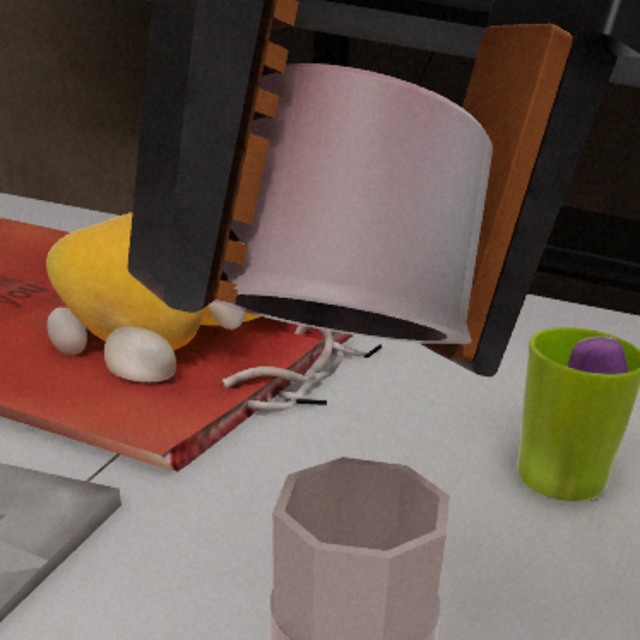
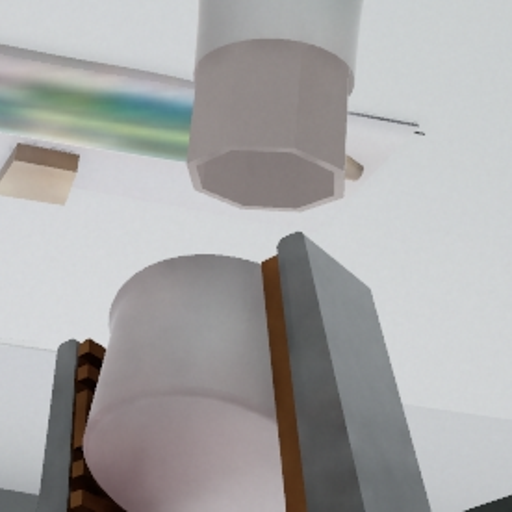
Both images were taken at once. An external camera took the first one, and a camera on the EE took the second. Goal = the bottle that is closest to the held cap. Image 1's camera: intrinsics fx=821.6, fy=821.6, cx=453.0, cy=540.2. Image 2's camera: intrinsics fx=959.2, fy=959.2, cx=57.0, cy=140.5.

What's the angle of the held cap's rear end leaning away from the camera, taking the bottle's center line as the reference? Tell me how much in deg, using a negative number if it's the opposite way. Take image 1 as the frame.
28
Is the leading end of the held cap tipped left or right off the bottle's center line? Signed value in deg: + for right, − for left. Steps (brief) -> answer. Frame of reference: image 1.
Leading end at (339, 319)
20 mm back along its center line: (363, 142)
If it were straight, that would be at (347, 134)
The difference has a component of 14.8 px right
At about 9.27 px/mm, that's 14.8 / 9.27 = 1.6 mm
Its rear end leans asin(1.6 / 20) = 5° that way, so its leading end points left
=> -5
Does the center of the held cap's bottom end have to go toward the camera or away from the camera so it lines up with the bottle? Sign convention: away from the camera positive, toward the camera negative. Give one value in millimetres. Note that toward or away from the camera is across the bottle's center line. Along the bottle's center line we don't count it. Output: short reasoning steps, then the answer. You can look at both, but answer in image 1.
Image 1: leading end at (339, 319), bottle at (364, 503)
Image 2: leading end at (218, 339), bottle at (264, 180)
Let g be the gap along the axis, d the offset away from image 1's camera, and s the offset to the right in image 1
s ≈ -4.4 mm
In image 1 it looks 21.3 mm out along the axis: 0.83 g + 0.55 d + 0.01 s = 21.3
In image 2 it looks 22.7 mm out along the axis: 0.91 g - 0.41 d - 0.09 s = 22.7
Solving: g = 25.0 mm, d = 1.1 mm
=> -1.1
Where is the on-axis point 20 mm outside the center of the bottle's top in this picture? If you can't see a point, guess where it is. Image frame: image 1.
(374, 365)
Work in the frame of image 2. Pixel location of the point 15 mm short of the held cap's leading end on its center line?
(206, 425)
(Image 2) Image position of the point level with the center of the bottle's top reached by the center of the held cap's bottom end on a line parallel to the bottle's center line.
(234, 178)
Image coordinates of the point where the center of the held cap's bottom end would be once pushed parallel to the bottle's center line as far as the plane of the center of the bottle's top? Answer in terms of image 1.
(331, 496)
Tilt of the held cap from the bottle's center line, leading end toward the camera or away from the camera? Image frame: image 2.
Away
